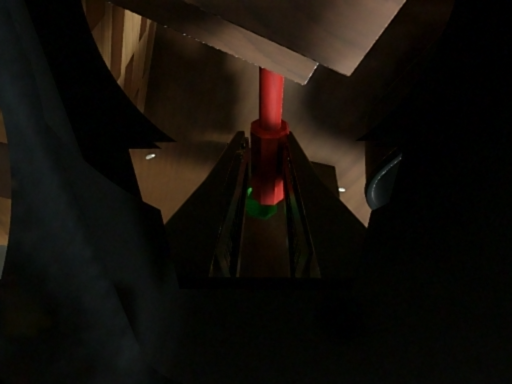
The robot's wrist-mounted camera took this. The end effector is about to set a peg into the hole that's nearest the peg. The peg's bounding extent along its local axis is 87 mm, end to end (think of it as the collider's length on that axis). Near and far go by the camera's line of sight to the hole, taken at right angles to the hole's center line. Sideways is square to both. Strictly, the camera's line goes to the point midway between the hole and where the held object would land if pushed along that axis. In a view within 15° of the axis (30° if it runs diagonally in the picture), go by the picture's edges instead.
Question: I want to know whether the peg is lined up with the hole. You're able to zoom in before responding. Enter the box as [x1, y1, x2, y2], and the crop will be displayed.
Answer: [210, 30, 390, 210]
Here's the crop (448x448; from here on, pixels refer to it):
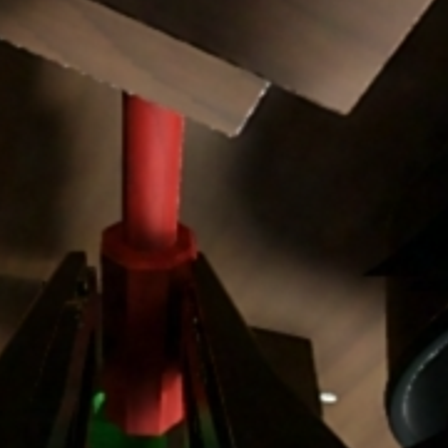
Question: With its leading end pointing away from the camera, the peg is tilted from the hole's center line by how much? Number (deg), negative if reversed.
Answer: -2
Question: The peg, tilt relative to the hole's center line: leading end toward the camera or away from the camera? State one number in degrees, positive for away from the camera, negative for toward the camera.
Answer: -2
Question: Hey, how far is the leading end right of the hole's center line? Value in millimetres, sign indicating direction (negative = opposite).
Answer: +2.3
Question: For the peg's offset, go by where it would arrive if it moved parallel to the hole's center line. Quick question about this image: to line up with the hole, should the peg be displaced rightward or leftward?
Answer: It should be displaced leftward.
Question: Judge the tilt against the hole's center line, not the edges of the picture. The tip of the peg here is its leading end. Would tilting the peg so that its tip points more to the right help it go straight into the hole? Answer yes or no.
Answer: no
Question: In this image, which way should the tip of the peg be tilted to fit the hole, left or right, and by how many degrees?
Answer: Left, 17 degrees
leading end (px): [142, 408]
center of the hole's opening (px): [120, 427]
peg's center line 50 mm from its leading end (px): [151, 146]
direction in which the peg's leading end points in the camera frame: [0.00, 0.71, 0.71]
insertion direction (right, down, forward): [-0.25, 0.58, 0.77]
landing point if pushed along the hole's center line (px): [131, 430]
